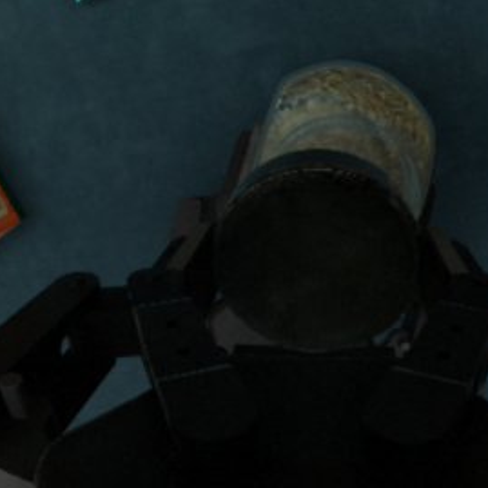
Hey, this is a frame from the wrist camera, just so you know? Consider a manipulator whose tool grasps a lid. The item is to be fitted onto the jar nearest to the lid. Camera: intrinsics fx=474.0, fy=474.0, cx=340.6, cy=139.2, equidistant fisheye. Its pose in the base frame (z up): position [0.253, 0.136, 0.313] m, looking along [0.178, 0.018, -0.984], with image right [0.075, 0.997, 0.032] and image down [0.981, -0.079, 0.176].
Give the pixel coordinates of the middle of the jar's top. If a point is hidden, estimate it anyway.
(340, 200)
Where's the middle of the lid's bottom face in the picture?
(318, 243)
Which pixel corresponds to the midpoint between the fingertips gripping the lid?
(318, 254)
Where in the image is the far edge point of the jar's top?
(342, 273)
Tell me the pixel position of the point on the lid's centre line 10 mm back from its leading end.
(318, 257)
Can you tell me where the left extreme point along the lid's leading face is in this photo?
(221, 243)
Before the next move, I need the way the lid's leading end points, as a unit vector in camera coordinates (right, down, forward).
[-0.03, -0.25, 0.97]
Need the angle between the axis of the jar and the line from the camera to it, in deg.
18
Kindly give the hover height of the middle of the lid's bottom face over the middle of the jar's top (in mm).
22.7
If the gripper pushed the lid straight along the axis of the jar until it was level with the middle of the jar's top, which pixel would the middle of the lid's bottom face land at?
(319, 219)
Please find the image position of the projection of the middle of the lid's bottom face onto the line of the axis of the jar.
(342, 221)
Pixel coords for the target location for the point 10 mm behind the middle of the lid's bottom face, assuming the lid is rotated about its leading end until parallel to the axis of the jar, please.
(318, 255)
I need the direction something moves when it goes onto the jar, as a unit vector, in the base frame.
[0.00, 0.00, -1.00]
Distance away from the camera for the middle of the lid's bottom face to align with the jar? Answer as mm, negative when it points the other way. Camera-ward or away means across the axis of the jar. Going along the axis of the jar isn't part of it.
-7.5
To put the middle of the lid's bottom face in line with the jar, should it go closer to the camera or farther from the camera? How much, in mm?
7.5 mm closer
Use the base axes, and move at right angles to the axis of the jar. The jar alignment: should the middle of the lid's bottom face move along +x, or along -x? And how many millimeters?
7.1 mm -x
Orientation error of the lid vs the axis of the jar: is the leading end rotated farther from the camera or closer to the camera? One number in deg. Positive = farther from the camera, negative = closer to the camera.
-5
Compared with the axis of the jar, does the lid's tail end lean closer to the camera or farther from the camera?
Farther
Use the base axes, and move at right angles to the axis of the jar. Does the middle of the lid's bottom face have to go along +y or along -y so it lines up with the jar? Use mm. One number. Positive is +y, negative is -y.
+8.4
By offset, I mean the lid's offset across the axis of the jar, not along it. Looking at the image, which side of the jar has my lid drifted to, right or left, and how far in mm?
Left, 8.0 mm
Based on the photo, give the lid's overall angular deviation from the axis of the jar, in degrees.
5
